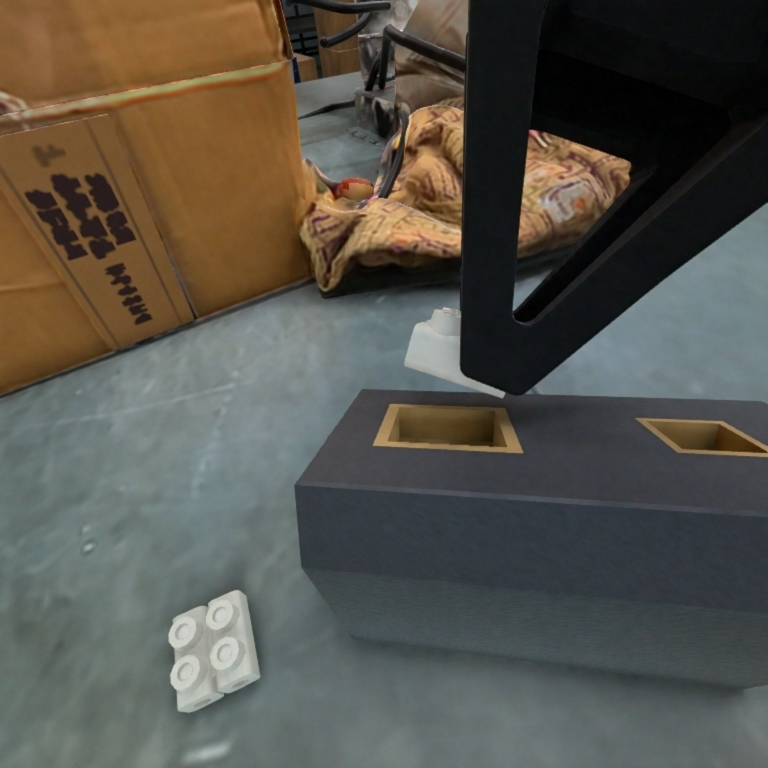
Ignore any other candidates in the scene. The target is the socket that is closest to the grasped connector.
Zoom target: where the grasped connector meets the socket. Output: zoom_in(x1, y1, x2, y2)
zoom_in(330, 300, 540, 510)
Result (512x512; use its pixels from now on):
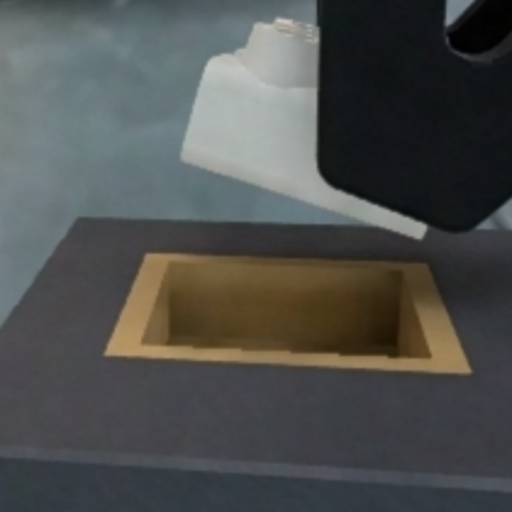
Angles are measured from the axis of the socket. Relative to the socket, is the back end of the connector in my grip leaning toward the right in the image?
Yes
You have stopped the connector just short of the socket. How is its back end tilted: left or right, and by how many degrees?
Right, 15°
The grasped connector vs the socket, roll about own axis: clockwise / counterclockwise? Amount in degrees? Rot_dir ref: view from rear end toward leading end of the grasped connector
Clockwise, 10 degrees
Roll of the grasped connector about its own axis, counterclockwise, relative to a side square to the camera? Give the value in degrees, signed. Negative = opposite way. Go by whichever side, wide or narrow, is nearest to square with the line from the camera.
-4
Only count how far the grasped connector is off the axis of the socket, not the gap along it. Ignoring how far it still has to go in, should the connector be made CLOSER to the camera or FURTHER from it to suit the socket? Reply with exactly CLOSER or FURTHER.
CLOSER
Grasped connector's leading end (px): [311, 182]
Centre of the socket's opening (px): [283, 304]
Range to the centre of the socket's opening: 9.5 cm
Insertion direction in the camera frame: [0.01, 0.96, 0.28]
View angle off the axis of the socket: 68 degrees
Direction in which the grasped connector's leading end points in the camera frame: [-0.24, 0.92, 0.30]
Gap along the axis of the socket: 9.5 mm
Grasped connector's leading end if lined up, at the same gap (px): [286, 209]
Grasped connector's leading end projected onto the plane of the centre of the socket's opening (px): [307, 269]
